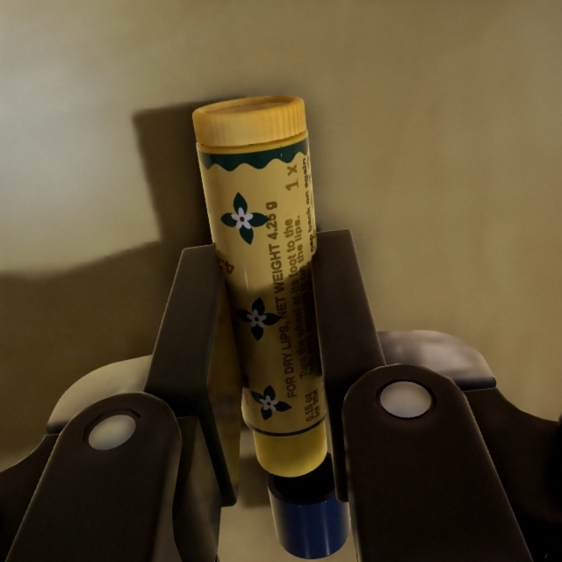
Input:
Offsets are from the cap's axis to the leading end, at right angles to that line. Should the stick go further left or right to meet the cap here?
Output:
right
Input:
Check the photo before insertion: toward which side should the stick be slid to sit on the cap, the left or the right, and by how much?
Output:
The right, 2.1 mm
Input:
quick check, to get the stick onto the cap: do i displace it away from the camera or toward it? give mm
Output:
away from the camera, 1.6 mm
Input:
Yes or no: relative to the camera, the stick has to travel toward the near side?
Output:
No
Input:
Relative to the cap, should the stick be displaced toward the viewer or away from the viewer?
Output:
Away from the viewer
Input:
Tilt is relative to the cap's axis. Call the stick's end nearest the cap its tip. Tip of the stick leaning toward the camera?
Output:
No
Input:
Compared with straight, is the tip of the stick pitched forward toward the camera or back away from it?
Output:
The tip is pitched back away from the camera.
